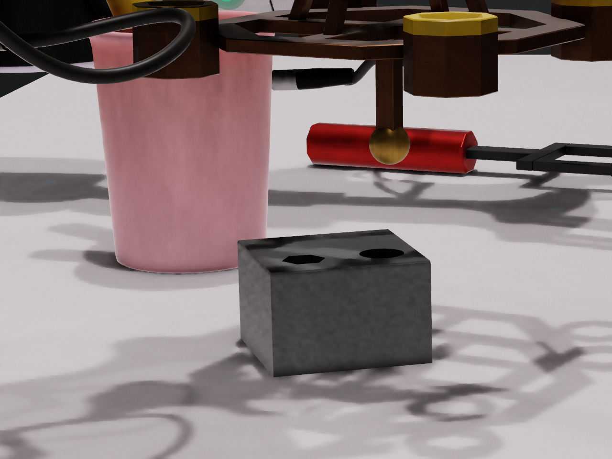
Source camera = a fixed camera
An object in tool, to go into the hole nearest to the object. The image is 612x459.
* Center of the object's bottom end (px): [389, 164]
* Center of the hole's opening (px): [381, 253]
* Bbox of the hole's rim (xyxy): [359, 248, 403, 258]
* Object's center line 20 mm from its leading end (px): [389, 96]
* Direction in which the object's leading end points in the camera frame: [0.01, 0.98, 0.19]
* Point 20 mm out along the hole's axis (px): [380, 186]
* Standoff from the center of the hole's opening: 27 mm
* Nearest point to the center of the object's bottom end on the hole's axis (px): [379, 163]
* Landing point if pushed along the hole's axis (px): [391, 254]

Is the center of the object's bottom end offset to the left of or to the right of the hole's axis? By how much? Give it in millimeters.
3 mm right

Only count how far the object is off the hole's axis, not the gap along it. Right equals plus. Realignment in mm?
-3 mm

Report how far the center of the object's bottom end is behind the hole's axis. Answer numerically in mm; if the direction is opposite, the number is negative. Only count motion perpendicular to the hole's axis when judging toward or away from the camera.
-2
